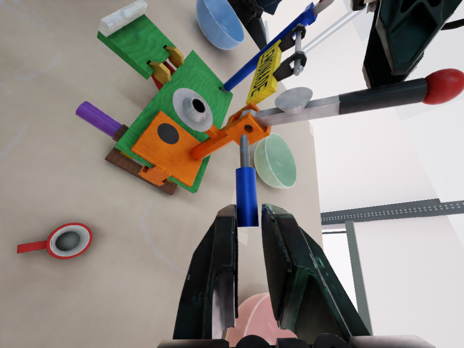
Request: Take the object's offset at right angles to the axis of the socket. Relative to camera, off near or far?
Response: Near
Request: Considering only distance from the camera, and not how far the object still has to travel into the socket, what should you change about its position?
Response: Move it farther from the camera
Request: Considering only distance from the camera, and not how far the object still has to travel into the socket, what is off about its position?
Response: It is too close to the camera
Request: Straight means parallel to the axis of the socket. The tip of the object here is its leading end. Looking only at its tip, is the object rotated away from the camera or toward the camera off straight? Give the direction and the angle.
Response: Toward the camera, 14.9°
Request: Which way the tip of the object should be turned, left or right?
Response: It should be turned to the right.
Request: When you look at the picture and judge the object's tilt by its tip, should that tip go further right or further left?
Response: The tip should go further right.
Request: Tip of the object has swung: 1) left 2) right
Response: 1
